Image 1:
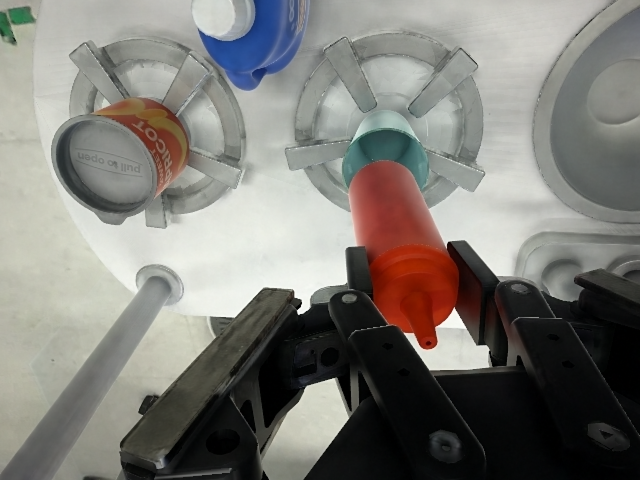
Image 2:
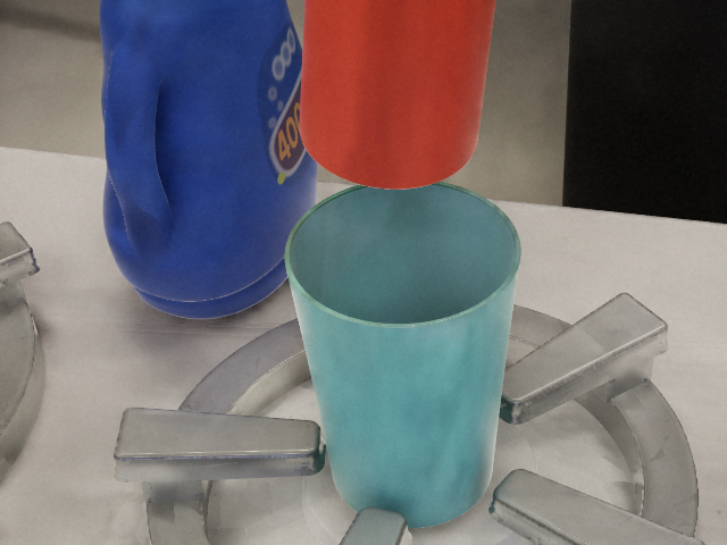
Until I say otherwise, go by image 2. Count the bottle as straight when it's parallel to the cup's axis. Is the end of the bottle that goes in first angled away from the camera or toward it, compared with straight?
away

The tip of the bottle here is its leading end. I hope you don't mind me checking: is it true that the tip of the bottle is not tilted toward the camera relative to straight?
Yes

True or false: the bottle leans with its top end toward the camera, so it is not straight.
True

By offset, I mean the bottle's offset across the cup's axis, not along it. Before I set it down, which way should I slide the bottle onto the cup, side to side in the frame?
Right

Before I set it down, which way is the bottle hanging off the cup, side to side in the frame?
Left

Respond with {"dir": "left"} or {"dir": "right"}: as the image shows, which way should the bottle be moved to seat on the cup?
{"dir": "right"}

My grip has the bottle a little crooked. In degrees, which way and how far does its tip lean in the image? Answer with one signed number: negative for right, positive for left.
5.9°

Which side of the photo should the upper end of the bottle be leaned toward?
The left.

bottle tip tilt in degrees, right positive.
-5.9
